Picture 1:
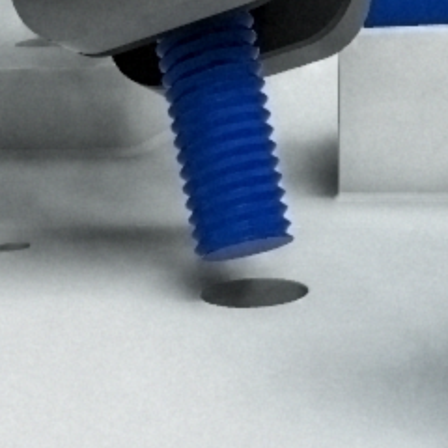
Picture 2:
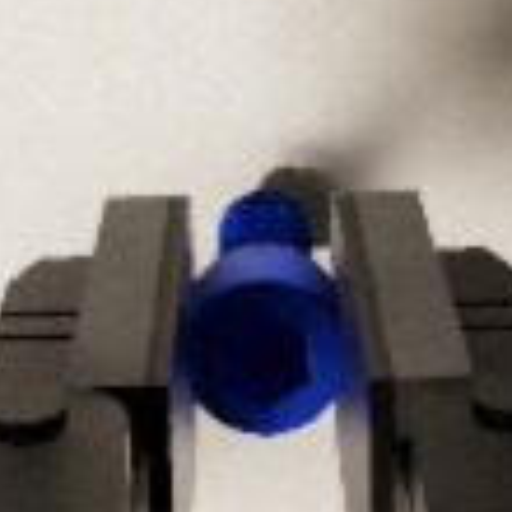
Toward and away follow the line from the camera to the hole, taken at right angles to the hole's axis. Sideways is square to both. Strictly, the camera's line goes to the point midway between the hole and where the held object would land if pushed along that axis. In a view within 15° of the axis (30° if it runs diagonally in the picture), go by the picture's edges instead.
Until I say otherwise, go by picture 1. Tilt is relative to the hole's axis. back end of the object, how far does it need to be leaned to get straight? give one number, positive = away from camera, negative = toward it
-23.1°

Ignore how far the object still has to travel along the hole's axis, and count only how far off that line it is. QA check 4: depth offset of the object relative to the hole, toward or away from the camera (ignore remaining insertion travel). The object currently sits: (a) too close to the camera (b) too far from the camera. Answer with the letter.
a

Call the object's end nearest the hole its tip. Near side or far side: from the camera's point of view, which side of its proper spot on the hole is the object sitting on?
Near side

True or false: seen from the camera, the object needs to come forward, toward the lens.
False

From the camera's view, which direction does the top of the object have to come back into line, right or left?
Right

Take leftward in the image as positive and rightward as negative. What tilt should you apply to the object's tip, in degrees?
9.0°

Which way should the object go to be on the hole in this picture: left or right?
right
